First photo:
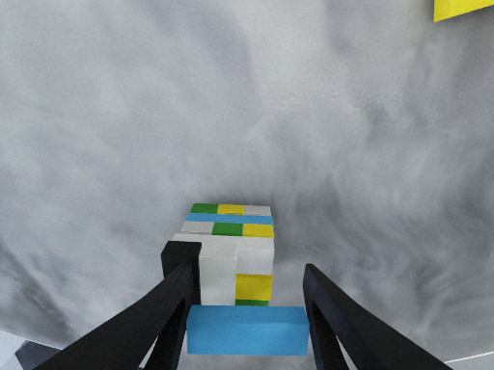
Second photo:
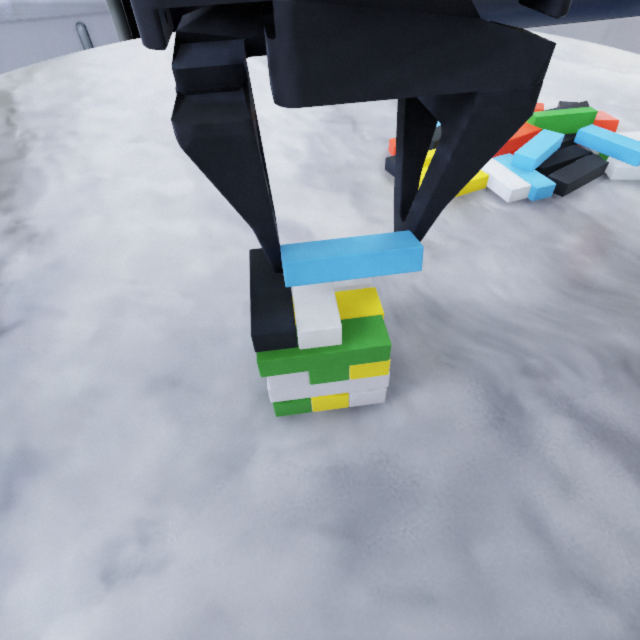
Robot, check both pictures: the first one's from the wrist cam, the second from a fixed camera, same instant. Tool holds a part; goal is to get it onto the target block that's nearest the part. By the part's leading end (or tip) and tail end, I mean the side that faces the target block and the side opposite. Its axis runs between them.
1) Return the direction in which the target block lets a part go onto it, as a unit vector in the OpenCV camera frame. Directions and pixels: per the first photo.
[0.02, -0.41, 0.91]
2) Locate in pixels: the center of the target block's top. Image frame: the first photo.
(253, 289)
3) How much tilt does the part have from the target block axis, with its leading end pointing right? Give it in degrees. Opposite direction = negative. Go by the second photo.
2
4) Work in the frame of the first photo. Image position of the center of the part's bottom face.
(247, 320)
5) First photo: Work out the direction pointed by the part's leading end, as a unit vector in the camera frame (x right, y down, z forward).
[0.00, -0.19, 0.98]
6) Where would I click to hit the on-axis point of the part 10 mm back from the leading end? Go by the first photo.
(247, 339)
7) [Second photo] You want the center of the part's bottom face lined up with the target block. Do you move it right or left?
Right
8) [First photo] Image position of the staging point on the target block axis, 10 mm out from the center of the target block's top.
(253, 306)
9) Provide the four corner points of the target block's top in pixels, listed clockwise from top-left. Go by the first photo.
(234, 277), (273, 278), (271, 301), (234, 300)
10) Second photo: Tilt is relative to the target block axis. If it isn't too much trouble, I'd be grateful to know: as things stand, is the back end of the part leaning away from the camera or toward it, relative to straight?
Away
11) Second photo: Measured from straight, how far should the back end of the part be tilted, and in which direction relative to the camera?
13°, toward the camera
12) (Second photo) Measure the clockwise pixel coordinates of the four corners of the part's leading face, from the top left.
(282, 268), (408, 253), (422, 271), (285, 288)
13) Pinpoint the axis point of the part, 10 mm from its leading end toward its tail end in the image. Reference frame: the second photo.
(350, 245)
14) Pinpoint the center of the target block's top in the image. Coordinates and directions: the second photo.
(356, 302)
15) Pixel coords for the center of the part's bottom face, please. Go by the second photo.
(350, 269)
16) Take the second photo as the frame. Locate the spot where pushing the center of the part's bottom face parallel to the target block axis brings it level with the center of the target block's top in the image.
(349, 302)
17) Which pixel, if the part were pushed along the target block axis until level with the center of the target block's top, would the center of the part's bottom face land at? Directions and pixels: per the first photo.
(248, 289)
